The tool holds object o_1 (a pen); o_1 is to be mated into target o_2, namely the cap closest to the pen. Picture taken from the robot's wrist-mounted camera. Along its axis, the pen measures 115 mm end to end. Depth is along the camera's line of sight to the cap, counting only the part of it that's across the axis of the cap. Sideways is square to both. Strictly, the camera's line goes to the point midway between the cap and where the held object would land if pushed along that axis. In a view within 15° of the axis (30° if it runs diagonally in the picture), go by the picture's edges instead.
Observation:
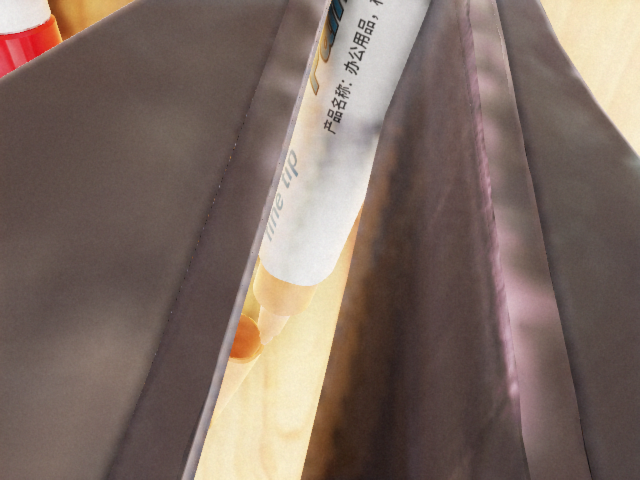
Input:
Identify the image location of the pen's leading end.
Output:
[263, 342]
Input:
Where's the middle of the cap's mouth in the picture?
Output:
[234, 334]
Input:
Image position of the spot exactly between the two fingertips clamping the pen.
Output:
[378, 12]
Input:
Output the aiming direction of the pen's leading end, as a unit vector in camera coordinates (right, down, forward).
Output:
[-0.27, 0.68, 0.69]
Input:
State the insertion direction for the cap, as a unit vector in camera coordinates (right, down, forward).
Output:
[-0.43, 0.67, 0.61]
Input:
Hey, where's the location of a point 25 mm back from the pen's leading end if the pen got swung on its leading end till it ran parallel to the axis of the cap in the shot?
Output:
[321, 252]
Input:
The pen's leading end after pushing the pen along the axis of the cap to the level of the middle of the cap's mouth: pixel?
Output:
[254, 357]
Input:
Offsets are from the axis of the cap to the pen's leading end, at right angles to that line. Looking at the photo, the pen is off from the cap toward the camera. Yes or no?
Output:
Yes
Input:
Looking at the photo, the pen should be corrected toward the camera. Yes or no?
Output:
No
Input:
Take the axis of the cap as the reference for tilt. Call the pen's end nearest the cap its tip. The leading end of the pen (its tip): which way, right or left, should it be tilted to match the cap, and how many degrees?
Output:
Left, 7.8°
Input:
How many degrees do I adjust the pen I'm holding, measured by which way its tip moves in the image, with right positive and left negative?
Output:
-7.8°
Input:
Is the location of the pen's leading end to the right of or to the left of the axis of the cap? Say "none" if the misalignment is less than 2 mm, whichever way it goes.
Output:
Right
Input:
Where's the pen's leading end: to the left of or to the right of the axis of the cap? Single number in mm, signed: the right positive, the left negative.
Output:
5.5
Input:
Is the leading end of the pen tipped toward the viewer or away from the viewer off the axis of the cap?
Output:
Away
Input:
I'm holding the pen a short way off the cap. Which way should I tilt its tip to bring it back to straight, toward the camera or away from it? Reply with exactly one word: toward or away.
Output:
toward
